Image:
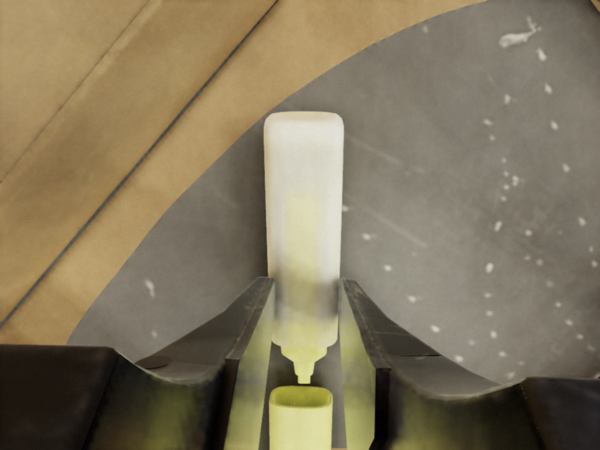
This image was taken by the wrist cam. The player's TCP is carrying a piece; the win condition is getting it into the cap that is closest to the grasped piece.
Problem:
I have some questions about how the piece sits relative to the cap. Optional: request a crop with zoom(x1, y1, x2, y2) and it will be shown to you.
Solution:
zoom(230, 280, 400, 450)
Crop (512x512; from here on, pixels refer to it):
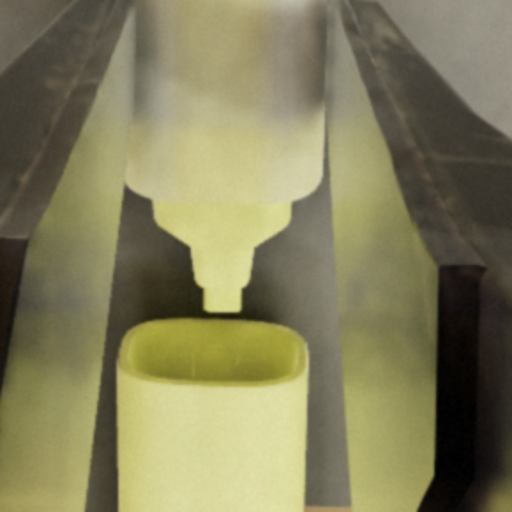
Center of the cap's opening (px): x=213, y=351
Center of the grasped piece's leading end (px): x=222, y=308
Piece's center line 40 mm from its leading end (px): x=222, y=39
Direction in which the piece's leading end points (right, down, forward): [0.00, 0.91, 0.42]
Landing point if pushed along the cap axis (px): x=222, y=347
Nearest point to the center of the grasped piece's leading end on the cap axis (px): x=213, y=312
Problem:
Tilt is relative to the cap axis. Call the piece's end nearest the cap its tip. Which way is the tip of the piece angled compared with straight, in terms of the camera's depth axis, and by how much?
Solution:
Away from the camera, 16°
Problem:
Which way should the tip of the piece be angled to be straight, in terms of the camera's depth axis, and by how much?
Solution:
Toward the camera, 16°
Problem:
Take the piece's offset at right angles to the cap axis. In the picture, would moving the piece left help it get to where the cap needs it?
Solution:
Yes
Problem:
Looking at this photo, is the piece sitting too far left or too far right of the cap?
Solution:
It's sitting too far right.
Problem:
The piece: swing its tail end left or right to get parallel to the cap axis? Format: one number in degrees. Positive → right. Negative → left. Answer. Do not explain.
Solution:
+1
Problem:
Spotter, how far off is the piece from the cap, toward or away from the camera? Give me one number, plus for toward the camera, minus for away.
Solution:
-0.9 mm
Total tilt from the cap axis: 16 degrees
